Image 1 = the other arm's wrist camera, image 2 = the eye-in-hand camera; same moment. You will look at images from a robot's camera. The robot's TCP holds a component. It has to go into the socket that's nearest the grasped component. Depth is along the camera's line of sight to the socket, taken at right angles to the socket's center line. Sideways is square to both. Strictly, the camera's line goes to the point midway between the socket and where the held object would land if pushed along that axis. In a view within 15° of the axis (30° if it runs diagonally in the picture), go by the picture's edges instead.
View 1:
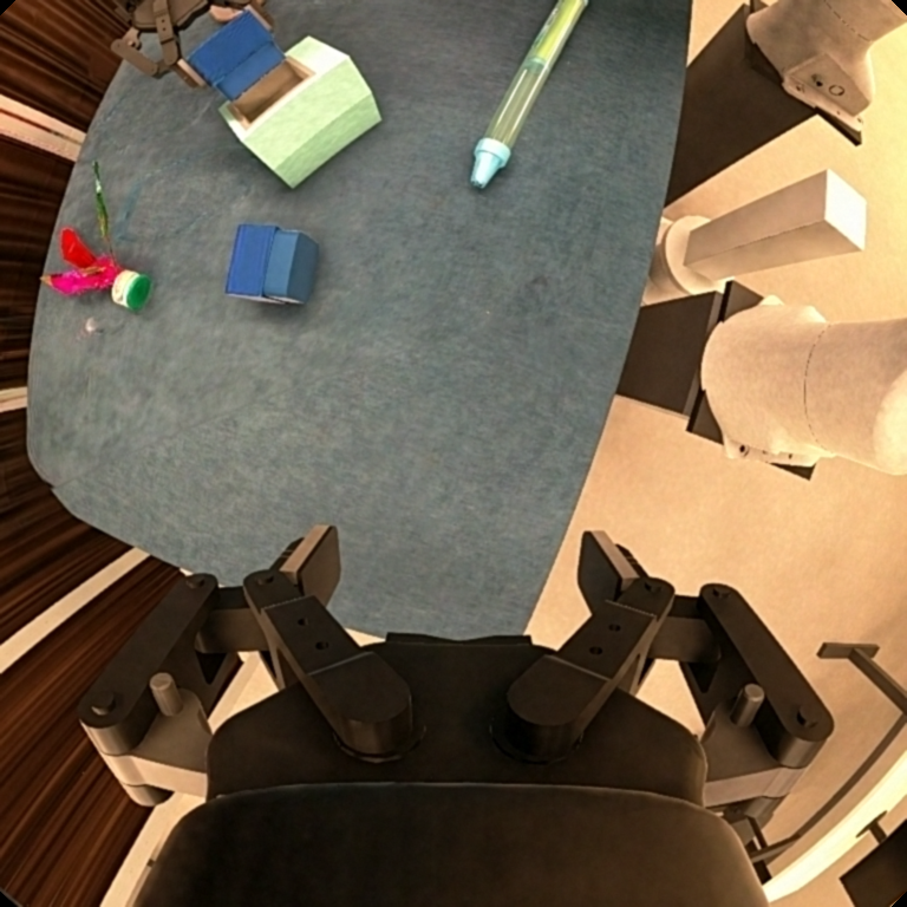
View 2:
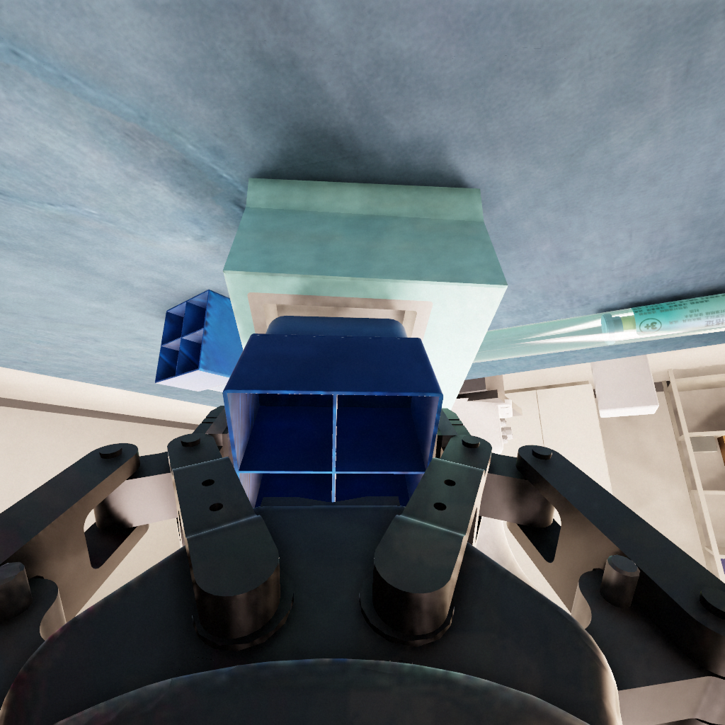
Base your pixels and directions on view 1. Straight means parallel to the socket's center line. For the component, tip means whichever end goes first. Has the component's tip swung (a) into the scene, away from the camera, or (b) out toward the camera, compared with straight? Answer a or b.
b
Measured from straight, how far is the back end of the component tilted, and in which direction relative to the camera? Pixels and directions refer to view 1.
21°, away from the camera
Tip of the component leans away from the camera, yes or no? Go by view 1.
No
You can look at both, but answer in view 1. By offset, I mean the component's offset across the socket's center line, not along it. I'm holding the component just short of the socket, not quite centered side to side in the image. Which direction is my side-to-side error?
Leftward.
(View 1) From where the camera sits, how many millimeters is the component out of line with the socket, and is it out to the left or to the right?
0.9 mm, to the left
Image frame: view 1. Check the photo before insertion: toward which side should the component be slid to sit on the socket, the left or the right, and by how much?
The right, 0.9 mm
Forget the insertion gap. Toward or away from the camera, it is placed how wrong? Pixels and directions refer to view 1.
Too far away from the camera
